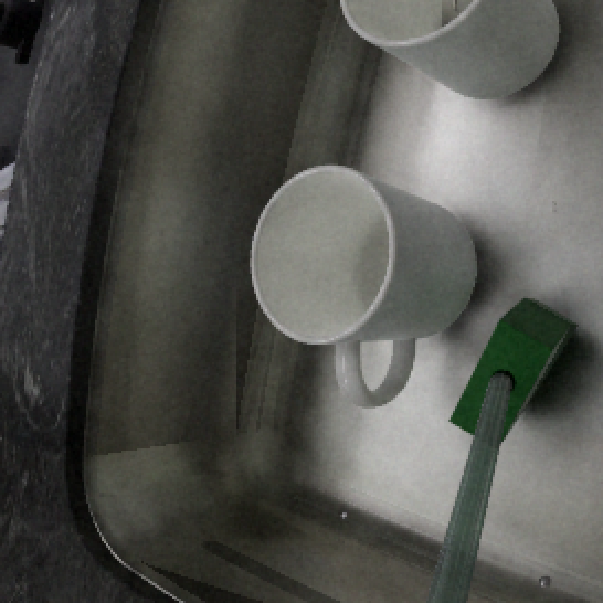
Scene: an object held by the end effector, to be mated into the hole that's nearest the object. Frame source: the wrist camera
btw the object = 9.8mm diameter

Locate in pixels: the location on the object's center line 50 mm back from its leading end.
[487, 435]

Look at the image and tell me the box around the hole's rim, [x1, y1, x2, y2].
[490, 369, 515, 394]

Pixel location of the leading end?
[500, 384]

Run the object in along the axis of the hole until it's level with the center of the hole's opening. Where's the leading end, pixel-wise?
[502, 382]

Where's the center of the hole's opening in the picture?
[503, 382]

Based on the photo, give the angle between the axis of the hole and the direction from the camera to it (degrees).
25 degrees

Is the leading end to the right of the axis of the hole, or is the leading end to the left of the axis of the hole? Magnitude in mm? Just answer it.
0 mm

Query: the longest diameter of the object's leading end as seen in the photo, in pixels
23 px

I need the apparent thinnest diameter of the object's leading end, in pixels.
21 px

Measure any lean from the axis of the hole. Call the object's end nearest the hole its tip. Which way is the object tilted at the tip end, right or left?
Left

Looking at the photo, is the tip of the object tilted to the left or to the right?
To the left.

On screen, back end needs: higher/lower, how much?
Higher, 2°

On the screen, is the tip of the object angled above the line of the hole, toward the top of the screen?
Yes

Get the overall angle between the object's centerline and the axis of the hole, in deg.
11 degrees
